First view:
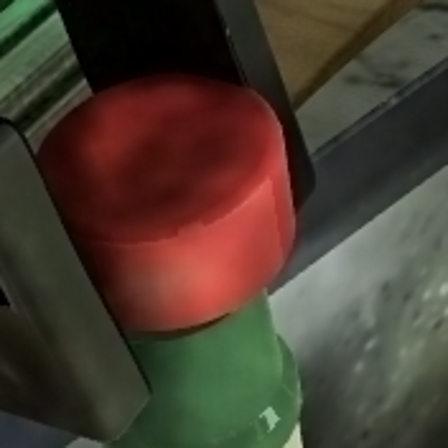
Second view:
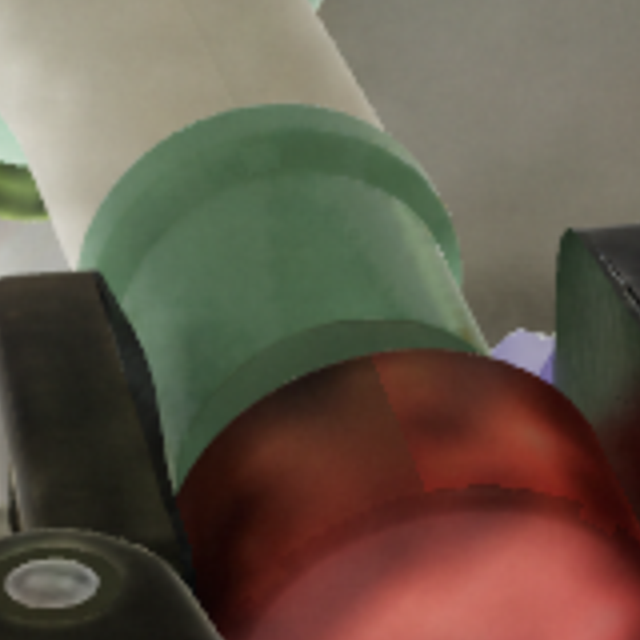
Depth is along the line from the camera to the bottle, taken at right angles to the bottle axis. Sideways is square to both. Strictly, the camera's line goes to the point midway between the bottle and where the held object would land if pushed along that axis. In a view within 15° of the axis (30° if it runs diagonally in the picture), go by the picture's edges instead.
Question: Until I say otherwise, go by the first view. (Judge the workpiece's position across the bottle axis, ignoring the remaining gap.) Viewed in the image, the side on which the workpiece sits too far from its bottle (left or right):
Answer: Right
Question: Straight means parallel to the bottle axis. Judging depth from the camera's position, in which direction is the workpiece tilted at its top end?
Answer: Toward the camera's position
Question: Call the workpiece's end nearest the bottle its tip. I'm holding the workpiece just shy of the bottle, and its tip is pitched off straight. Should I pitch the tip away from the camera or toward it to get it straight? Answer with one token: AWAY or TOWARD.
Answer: TOWARD
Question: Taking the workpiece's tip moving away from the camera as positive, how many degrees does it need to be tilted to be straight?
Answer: -2°
